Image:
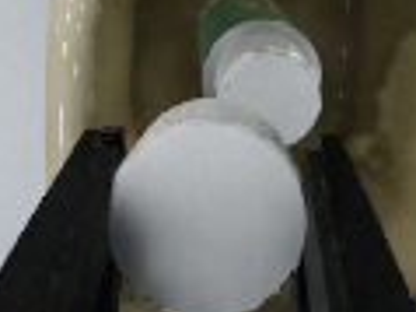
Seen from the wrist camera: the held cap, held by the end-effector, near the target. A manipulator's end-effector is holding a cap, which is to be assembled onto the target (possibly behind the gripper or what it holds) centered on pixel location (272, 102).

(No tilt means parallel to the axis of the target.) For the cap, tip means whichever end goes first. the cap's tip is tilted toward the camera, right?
no

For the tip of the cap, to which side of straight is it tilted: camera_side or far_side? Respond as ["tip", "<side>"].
["tip", "far_side"]

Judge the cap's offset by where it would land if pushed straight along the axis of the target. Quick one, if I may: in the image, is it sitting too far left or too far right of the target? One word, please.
left

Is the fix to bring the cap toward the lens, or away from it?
Toward the lens, 3.9 mm.
